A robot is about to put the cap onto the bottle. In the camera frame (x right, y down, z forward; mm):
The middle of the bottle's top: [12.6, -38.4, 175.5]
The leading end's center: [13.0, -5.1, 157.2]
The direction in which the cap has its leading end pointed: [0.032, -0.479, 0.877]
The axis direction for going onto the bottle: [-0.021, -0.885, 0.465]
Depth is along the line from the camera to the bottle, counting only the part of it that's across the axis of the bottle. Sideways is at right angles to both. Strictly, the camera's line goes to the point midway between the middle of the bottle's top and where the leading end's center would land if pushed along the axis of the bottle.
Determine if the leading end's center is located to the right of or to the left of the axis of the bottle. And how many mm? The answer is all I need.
0 mm

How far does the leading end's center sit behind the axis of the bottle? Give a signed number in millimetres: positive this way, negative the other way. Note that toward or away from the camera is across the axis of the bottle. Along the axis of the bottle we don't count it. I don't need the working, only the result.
-1

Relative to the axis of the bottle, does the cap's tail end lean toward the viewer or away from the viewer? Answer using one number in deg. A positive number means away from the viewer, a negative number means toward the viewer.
-34
